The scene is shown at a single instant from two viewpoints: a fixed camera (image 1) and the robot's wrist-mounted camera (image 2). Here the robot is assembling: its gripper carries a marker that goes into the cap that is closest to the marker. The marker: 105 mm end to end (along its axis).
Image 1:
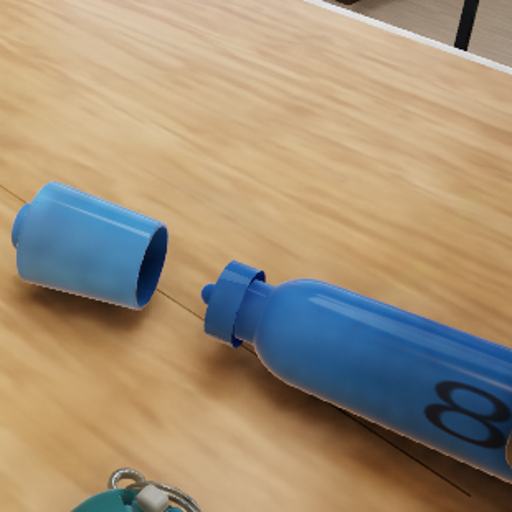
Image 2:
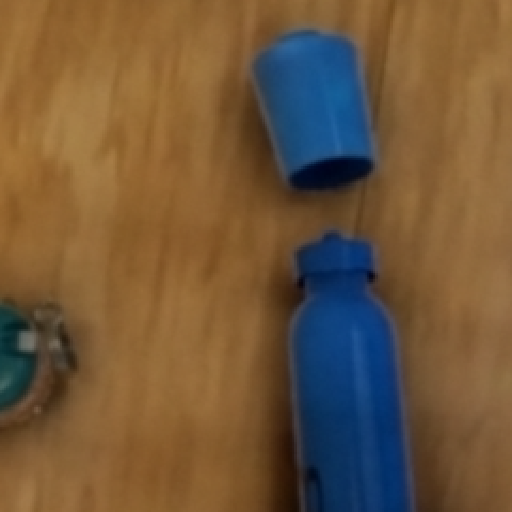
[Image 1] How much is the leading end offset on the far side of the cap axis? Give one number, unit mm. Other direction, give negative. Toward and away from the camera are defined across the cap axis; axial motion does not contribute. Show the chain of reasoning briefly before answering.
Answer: Image 1: leading end at x=201, y=290, cap at x=152, y=266
Image 2: leading end at x=331, y=230, cap at x=331, y=173
Let g be the gap along the axis, d the offset away from image 1's camera, and s the offset downward in image 1
s ≈ 1.3 mm
In image 1 it looks 8.8 mm out along the axis: 0.97 g + 0.26 d = 8.8
In image 2 it looks -2.1 mm across the axis (right is positive): 0.7 d - 0.71 s = -2.1
Solving: g = 9.5 mm, d = -1.7 mm
=> -1.7

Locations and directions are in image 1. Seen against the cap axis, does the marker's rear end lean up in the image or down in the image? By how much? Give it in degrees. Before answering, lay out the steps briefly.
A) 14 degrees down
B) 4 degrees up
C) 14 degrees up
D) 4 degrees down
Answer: Leading end at x=201, y=290
30 mm back along its center line: x=384, y=363
If it were straight, that would be at x=389, y=350
The difference has a component of 13.9 px down in the image
At about 6.72 px/mm, that's 13.9 / 6.72 = 2.1 mm
Its rear end leans asin(2.1 / 30) = 4° that way, so its leading end points up in the image
=> D

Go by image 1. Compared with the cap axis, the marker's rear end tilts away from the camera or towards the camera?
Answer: Towards
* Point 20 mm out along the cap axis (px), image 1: x=267, y=303
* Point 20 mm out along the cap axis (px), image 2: x=357, y=290
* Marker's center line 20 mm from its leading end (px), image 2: x=343, y=351
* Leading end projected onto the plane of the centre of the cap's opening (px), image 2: x=318, y=175
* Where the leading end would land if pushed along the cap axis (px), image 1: x=147, y=272
